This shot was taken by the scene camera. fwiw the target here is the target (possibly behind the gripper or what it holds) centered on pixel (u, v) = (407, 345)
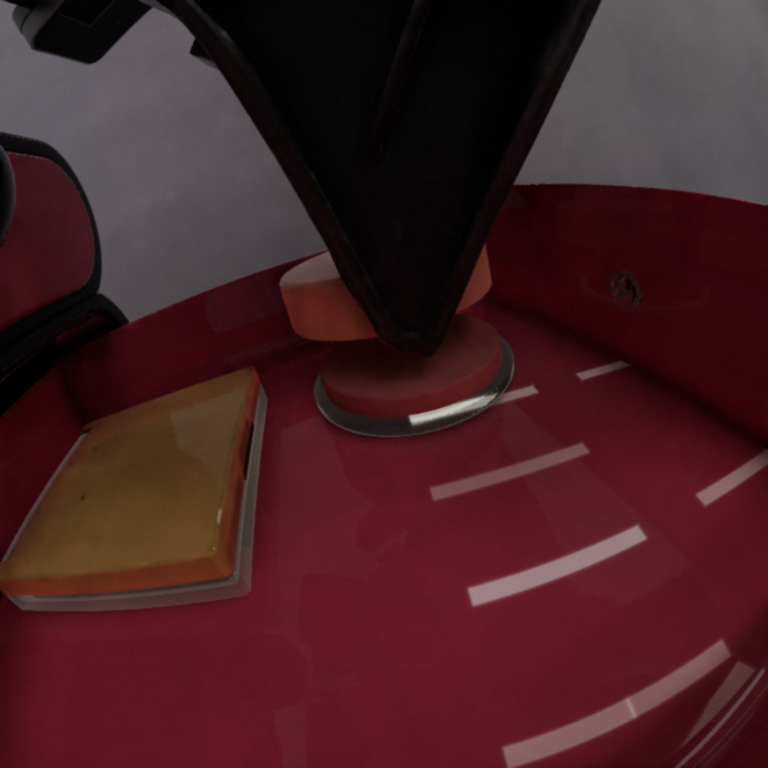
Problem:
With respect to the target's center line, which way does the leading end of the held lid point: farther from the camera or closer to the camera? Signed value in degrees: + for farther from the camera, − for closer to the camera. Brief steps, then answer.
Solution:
If it were straight, the held lid would be seen about 74° from end-on
It's seen about 74° from end-on
Its top leans 74 - 74 = 0°
Answer: 0

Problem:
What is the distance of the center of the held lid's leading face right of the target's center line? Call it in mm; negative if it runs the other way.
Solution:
-1.7

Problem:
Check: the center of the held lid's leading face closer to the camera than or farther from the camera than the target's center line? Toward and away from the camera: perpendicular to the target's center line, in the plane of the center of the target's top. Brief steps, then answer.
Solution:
Leading end at (390, 295), target at (407, 345)
Gap along the axis ≈ 11.5 mm
Pushed straight on, it lands at (398, 333)
Its miss has a component of 13.8 px farther from the camera
Scale that way ≈ 1.41 px/mm
Offset = 13.8 / 1.41 = 9.8 mm
Answer: farther

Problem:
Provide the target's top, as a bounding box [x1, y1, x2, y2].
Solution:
[318, 311, 501, 396]

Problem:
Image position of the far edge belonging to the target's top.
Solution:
(400, 316)

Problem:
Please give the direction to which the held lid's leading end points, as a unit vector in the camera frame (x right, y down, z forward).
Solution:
[0.23, 0.84, 0.49]

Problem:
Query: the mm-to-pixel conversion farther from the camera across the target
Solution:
1.5

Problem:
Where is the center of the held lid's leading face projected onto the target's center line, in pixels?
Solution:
(398, 304)
